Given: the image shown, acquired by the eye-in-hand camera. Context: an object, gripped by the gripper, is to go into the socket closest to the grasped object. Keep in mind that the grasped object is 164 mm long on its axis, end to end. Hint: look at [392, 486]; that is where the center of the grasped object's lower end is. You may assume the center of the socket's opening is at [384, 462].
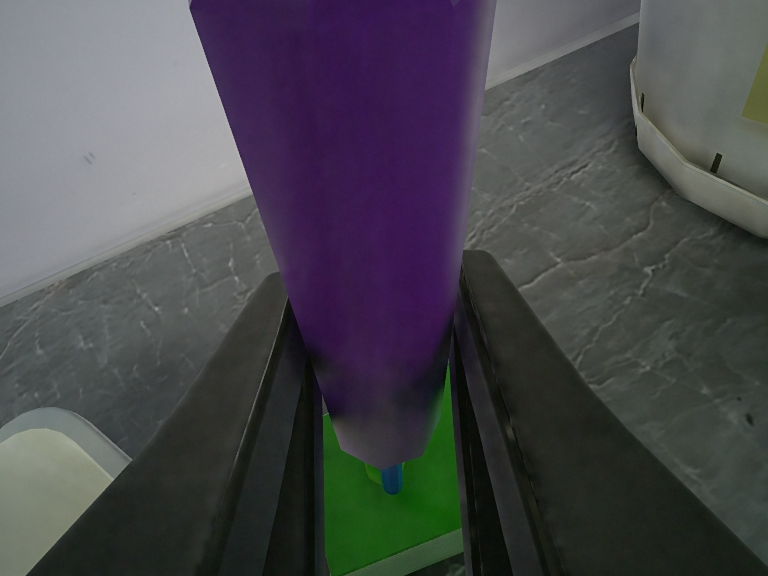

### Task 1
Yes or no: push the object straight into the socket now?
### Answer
No. Tilt the object's tail end 14° to the left and 3° toward the bottom of the picture, pivoting on its leading end. Shift the object 2.7 mm to the left and 6.6 mm toward the top of the picture. Then slide it straight in.

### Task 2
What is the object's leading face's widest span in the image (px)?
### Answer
19 px

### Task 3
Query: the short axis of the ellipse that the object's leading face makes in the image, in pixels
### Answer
18 px

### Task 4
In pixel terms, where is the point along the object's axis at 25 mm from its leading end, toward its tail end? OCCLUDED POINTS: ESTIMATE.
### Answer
[389, 455]

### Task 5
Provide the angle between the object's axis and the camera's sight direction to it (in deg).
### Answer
14°

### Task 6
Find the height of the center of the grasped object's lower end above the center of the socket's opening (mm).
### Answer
1.7 mm

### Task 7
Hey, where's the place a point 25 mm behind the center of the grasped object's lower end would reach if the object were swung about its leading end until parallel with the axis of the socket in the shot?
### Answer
[362, 463]

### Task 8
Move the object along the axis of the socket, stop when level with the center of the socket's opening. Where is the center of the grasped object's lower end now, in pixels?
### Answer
[394, 488]
